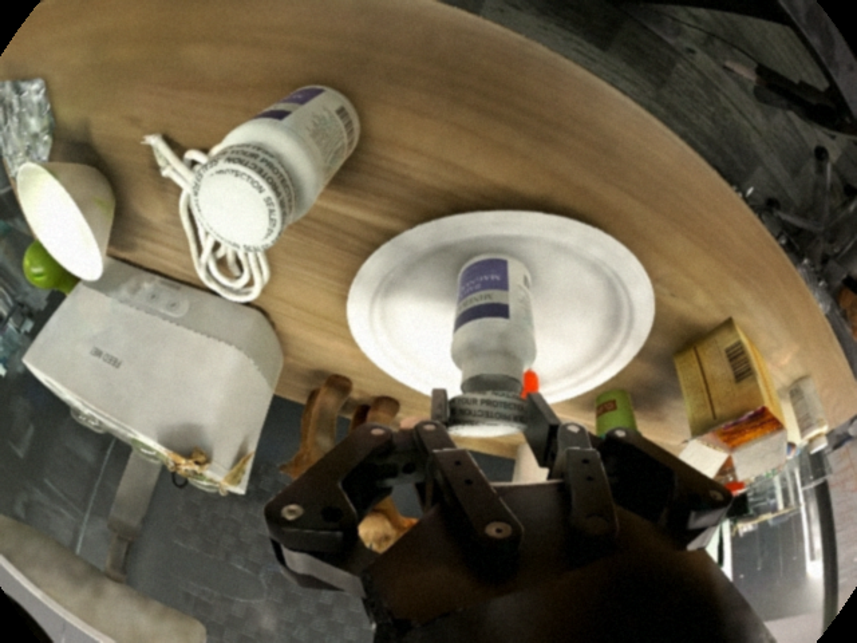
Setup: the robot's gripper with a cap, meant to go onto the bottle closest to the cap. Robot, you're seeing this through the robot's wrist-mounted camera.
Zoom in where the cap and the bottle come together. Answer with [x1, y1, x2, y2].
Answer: [400, 350, 540, 490]
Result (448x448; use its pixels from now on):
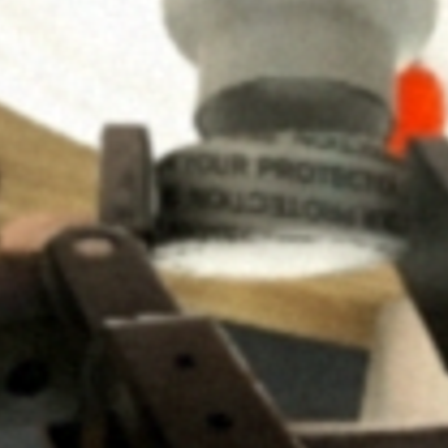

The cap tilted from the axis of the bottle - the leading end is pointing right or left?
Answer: left

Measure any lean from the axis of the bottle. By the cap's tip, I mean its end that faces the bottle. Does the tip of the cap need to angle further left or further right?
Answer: Further right

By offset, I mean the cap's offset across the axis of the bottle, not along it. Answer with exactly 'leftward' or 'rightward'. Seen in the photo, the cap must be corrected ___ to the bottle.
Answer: rightward

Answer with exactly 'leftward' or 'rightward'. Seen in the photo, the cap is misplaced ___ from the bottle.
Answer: leftward

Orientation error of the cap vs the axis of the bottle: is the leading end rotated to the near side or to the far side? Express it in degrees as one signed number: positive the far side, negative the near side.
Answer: -12
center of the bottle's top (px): (295, 128)
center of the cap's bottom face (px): (275, 163)
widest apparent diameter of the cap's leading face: 254 px
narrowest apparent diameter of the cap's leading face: 63 px
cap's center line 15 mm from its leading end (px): (277, 259)
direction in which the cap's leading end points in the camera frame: [0.03, -0.89, 0.46]
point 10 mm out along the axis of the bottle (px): (292, 185)
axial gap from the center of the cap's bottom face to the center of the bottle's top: 7 mm
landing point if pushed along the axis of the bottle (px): (277, 126)
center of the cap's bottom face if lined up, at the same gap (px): (293, 165)
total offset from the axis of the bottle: 3 mm
